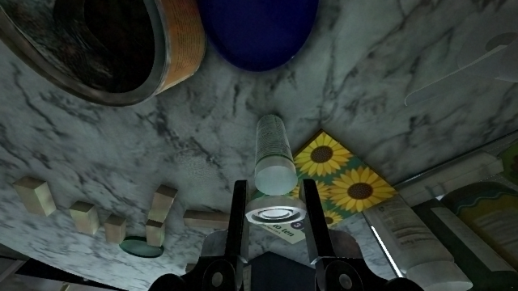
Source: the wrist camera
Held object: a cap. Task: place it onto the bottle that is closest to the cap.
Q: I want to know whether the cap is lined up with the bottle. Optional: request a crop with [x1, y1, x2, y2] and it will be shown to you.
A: [210, 140, 320, 250]
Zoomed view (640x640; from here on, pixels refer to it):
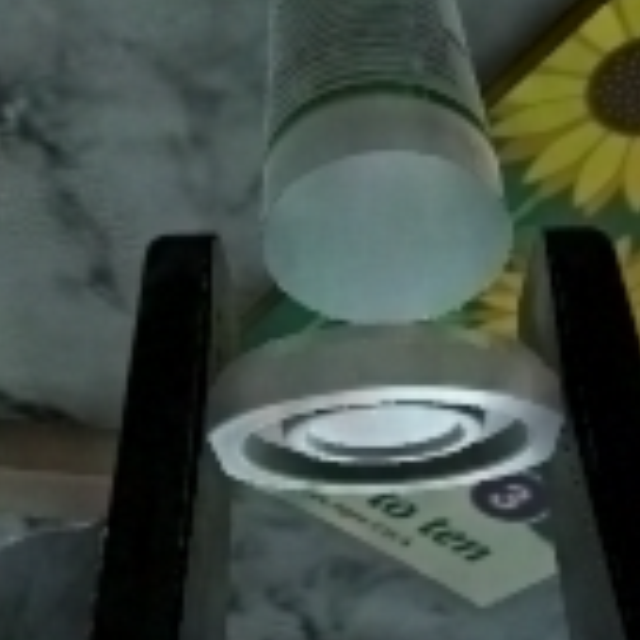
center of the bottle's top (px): [386, 245]
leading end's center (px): [379, 384]
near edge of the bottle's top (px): [378, 149]
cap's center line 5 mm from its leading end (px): [384, 439]
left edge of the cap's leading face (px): [217, 394]
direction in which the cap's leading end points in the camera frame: [-0.02, -0.77, 0.64]
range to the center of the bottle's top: 10.9 cm
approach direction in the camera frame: [0.02, -0.56, 0.83]
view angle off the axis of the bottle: 47°
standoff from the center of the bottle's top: 20 mm
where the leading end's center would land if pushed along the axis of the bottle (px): [368, 232]
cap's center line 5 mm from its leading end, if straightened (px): [383, 432]
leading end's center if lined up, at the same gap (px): [400, 398]
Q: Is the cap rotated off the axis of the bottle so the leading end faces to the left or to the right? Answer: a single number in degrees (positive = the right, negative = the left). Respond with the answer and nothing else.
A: 0
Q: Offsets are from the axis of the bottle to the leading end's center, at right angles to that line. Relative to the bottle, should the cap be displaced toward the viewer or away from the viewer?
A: Away from the viewer
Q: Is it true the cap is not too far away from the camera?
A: Yes
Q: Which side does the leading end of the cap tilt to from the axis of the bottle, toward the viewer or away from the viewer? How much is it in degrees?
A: toward, 16°
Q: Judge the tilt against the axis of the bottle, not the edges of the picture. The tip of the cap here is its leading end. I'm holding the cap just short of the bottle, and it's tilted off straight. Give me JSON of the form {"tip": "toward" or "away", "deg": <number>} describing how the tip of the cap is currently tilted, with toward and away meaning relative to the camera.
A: {"tip": "toward", "deg": 16}
